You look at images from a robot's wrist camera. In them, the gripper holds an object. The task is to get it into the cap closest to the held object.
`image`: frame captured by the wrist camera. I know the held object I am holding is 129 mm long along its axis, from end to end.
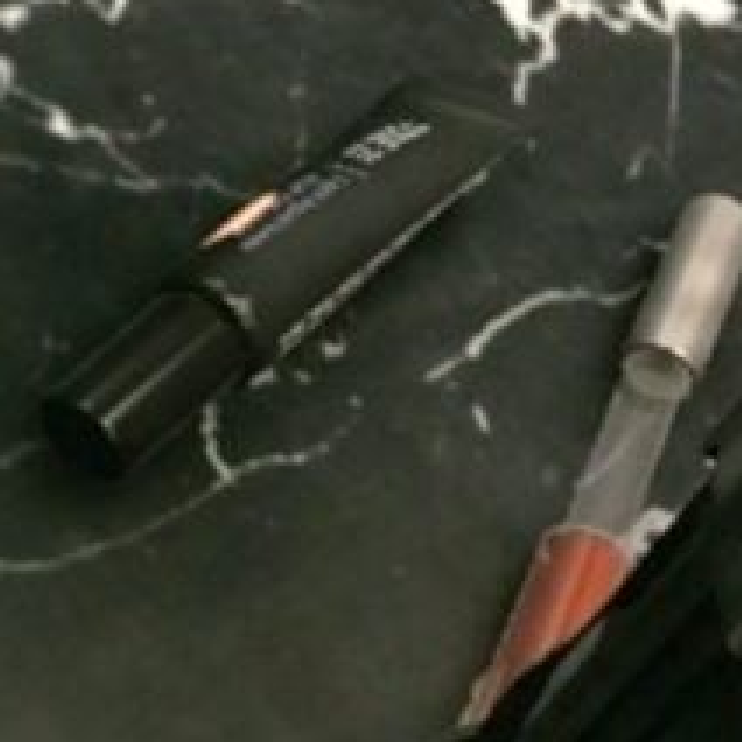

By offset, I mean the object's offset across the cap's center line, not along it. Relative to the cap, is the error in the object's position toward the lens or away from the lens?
Away from the lens

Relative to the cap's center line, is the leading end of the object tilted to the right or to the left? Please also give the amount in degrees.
left, 1 degree

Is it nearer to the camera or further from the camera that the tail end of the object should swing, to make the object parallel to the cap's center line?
further

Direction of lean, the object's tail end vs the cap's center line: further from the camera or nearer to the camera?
nearer
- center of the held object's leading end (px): (648, 391)
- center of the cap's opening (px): (657, 373)
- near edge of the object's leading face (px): (656, 371)
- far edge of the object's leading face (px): (640, 411)
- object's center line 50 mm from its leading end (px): (561, 624)
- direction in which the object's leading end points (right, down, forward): [0.30, -0.77, 0.57]
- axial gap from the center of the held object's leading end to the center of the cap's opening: 2.2 mm
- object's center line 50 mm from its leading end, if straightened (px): (551, 628)
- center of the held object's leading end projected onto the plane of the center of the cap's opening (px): (652, 382)
